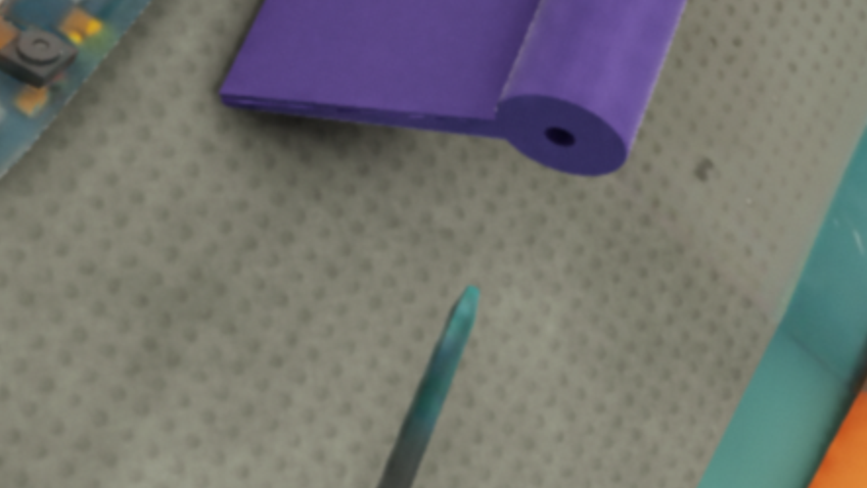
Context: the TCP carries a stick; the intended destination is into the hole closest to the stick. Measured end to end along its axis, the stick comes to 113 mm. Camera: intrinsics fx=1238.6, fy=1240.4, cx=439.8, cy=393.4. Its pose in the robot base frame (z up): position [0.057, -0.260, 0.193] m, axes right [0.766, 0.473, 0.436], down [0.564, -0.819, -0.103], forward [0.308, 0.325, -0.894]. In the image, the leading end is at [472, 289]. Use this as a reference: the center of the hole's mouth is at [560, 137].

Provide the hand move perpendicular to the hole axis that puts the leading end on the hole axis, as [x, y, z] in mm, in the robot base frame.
[6.7, 1.0, -8.4]

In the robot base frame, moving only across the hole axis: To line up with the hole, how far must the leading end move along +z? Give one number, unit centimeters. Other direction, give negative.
-0.84

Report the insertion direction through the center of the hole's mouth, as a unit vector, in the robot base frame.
[-0.14, 0.99, 0.00]

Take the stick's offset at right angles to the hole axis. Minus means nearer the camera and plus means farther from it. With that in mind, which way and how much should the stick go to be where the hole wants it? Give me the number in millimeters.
+10.3 mm

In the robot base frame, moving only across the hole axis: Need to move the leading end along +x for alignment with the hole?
Yes

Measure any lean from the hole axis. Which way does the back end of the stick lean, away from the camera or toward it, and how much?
Toward the camera, 6 degrees.

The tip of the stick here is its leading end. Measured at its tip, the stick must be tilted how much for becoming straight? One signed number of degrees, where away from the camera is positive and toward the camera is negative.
-6°

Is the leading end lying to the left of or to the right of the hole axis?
Left

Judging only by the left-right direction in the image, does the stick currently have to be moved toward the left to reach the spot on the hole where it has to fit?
No

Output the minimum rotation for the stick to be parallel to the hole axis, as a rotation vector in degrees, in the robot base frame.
[6, 1, 2]

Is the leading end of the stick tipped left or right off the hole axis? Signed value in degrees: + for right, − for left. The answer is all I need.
0

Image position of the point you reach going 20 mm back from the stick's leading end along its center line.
[416, 430]

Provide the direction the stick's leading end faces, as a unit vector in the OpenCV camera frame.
[0.34, -0.86, 0.38]

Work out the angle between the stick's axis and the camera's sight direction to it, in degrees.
63°

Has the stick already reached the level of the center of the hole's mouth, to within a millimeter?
No

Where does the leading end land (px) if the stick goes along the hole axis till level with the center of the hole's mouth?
[552, 91]

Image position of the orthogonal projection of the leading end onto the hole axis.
[485, 325]

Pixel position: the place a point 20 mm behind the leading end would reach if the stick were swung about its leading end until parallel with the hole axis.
[413, 434]
